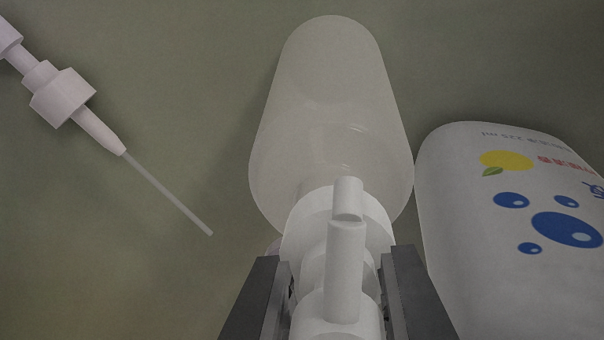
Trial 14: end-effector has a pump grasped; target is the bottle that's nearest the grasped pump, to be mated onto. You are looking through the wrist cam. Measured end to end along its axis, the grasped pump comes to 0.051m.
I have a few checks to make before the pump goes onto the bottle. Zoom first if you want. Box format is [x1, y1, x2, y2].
[260, 80, 520, 340]
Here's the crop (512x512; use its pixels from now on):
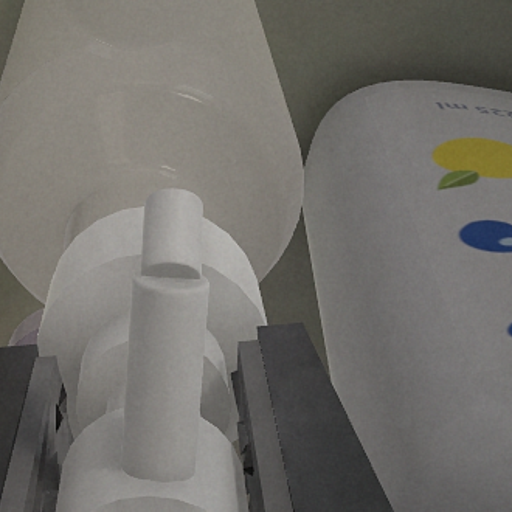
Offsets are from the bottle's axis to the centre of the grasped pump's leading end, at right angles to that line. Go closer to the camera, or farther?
Closer.
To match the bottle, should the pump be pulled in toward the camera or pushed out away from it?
Pulled in
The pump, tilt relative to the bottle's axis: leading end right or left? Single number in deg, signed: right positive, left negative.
0
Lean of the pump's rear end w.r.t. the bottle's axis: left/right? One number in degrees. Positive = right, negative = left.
0
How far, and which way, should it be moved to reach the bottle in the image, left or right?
2 mm left
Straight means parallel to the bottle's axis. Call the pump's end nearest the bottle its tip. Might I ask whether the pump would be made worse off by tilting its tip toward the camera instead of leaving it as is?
No
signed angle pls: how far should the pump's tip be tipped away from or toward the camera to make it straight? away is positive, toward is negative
-13°
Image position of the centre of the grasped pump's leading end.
(153, 304)
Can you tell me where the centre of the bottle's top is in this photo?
(138, 239)
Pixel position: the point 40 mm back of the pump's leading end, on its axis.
(155, 488)
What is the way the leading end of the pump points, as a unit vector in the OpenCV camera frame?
[0.06, -0.26, 0.96]
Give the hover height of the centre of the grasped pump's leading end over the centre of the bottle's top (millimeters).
12 mm
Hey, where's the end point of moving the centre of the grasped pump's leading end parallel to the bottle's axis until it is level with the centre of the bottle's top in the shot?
(152, 250)
